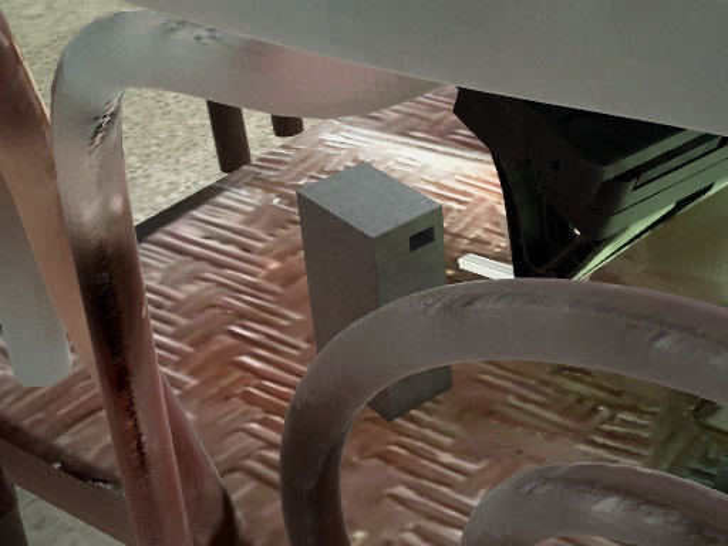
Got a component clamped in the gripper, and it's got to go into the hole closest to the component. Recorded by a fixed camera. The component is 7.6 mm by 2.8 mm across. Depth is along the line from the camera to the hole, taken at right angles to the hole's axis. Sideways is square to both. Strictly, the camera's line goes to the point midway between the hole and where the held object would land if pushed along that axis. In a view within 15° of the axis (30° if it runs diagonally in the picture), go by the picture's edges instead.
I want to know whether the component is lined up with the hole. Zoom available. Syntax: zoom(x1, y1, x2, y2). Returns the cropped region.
zoom(370, 170, 530, 330)
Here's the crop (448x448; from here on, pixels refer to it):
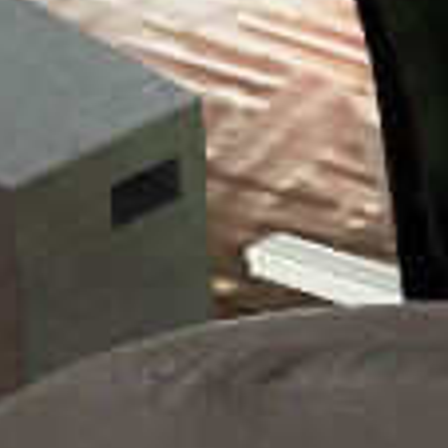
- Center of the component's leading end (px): [262, 252]
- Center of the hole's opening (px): [145, 191]
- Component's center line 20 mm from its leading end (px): [374, 288]
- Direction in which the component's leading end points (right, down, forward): [-0.58, -0.22, 0.78]
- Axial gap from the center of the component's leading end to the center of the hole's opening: 0.018 m
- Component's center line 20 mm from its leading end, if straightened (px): [376, 320]
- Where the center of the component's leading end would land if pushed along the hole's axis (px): [168, 195]
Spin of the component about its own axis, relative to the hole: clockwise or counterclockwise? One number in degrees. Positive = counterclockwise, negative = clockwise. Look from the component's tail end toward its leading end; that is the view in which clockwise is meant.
0
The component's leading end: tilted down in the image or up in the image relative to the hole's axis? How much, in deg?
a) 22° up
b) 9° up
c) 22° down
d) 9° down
d
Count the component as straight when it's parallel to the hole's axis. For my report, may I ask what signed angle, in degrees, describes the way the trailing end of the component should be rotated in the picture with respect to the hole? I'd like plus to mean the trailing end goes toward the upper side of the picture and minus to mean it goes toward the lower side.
-9°
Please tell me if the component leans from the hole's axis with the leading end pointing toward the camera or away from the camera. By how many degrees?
Away, 8°
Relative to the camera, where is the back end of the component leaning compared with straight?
Toward the camera
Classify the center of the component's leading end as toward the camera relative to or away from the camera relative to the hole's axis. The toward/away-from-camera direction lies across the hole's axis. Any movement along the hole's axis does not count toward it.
Away
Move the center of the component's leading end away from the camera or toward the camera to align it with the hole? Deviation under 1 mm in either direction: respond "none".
Toward
